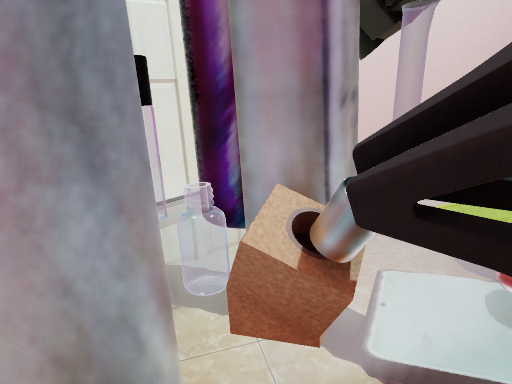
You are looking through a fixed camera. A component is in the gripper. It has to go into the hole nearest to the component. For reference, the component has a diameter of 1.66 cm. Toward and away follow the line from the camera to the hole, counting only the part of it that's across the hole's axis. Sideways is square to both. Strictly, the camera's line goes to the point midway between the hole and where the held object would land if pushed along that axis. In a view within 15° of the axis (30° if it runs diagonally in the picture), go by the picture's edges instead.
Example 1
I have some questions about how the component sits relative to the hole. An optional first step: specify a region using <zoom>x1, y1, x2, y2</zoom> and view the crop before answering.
<zoom>250, 180, 380, 310</zoom>
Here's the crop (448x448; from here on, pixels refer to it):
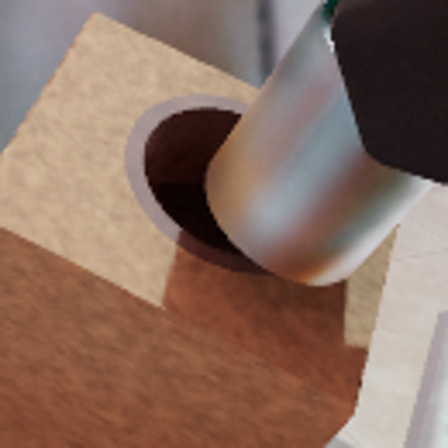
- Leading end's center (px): (284, 211)
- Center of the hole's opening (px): (232, 178)
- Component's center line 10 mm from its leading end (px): (337, 143)
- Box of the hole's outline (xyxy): [143, 107, 321, 257]
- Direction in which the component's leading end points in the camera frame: [-0.33, 0.70, 0.63]
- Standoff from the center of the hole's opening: 0.003 m
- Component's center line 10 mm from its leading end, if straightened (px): (326, 145)
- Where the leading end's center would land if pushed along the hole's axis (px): (272, 230)
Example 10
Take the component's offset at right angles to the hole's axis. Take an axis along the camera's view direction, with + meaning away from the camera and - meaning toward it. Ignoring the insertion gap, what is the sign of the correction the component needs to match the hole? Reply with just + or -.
+
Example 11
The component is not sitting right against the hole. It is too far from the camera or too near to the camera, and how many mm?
Too near to the camera, by 3 mm.
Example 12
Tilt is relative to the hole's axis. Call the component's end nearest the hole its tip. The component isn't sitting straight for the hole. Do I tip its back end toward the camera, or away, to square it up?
Toward
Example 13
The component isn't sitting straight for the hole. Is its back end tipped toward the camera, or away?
Away
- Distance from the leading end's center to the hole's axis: 0.007 m
